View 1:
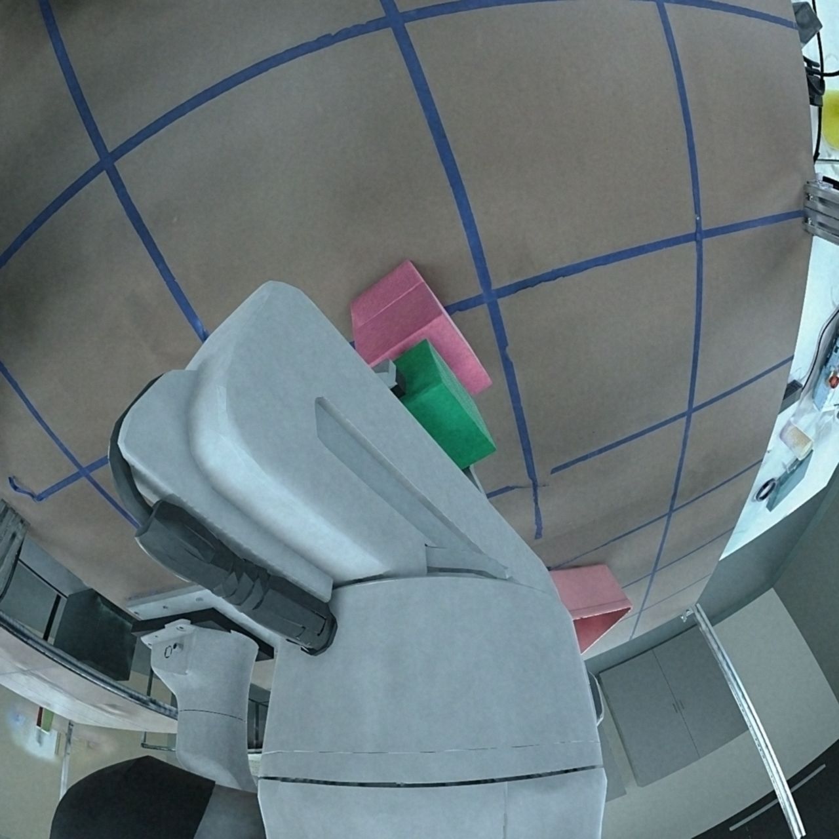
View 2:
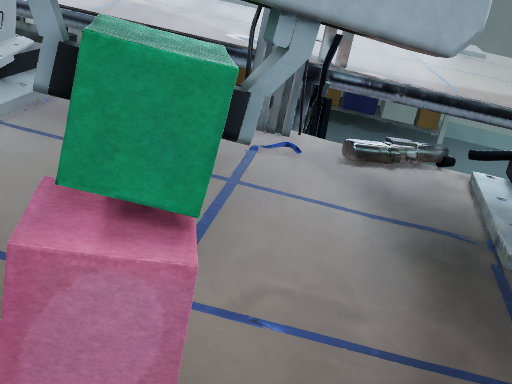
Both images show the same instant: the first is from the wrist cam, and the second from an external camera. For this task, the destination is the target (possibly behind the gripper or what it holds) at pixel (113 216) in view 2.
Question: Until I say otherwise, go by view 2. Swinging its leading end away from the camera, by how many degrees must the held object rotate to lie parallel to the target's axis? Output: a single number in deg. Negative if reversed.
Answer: 1
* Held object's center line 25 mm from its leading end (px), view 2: (150, 108)
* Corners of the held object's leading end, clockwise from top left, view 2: (73, 138), (193, 168), (199, 219), (54, 184)
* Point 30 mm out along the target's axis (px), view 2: (125, 132)
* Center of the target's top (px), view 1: (427, 378)
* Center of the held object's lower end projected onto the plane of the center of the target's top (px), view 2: (127, 206)

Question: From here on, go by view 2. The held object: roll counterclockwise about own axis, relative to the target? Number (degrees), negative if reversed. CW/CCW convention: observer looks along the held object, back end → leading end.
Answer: 1
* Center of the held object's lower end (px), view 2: (132, 175)

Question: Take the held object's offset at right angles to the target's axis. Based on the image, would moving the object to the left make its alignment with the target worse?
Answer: No

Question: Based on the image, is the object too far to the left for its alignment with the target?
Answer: No
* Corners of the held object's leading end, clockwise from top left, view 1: (350, 391), (426, 337), (473, 398), (401, 445)
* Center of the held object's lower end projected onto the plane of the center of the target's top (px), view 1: (409, 384)
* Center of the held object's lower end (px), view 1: (412, 395)
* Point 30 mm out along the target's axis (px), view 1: (438, 408)

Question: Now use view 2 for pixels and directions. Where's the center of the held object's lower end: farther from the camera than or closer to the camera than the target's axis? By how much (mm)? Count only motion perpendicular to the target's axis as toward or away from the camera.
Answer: 10.1 mm farther

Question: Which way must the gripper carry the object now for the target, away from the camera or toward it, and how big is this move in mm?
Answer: Toward the camera, 10.1 mm.
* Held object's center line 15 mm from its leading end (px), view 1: (415, 408)

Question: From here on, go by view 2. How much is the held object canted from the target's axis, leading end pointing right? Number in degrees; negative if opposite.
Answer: -6

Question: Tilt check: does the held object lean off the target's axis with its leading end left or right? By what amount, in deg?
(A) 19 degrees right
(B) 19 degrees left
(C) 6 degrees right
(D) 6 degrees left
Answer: D
